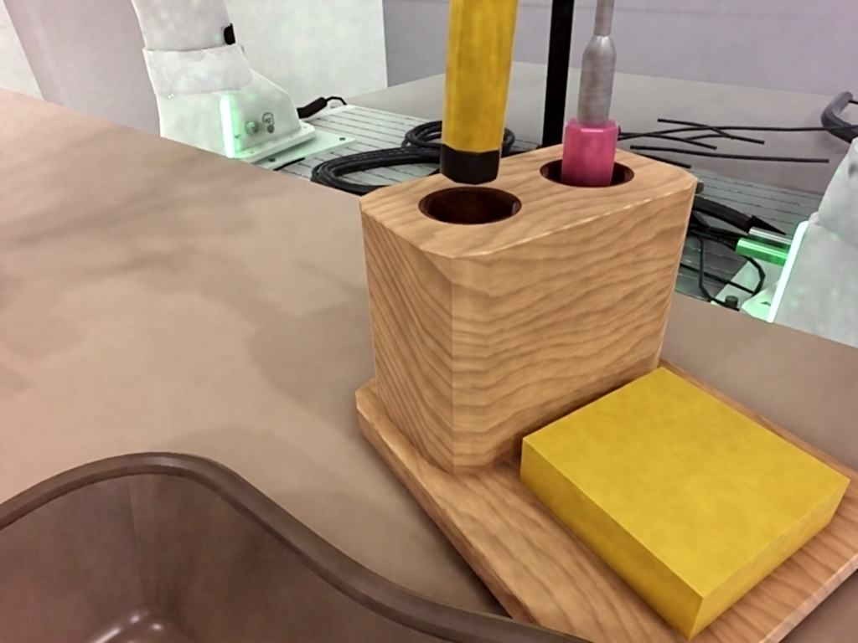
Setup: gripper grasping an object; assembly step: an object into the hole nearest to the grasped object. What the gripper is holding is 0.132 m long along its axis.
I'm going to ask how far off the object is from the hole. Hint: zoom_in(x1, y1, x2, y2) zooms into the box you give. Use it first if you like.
zoom_in(350, 0, 660, 310)
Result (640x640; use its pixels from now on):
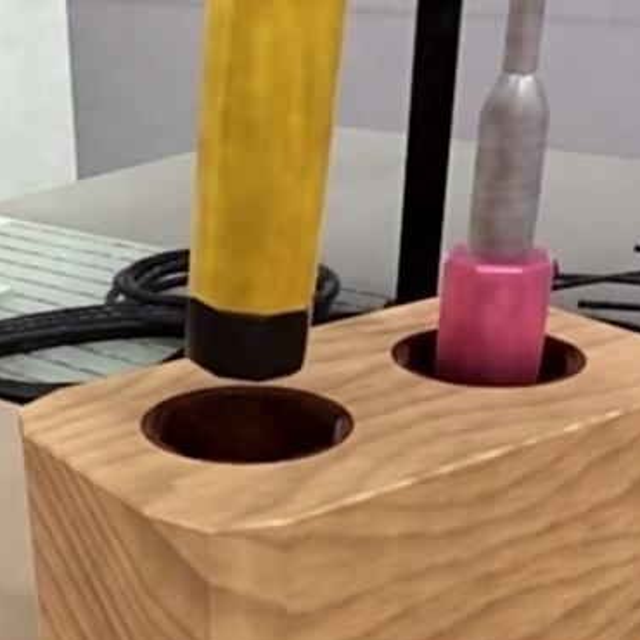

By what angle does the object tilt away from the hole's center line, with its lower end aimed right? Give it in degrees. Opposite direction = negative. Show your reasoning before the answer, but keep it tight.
Lower end at (245, 362)
30 mm back along its center line: (272, 67)
If it were straight, that would be at (247, 66)
The difference has a component of 25.0 px right
At about 10.22 px/mm, that's 25.0 / 10.22 = 2.4 mm
Its top leans asin(2.4 / 30) = 5° that way, so its lower end points left
Answer: -5
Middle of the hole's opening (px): (246, 422)
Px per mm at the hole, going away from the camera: 3.3
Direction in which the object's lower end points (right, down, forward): [-0.05, 0.83, 0.56]
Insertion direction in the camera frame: [0.03, 0.84, 0.54]
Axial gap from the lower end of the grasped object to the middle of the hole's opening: 7.0 mm
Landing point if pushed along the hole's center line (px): (244, 422)
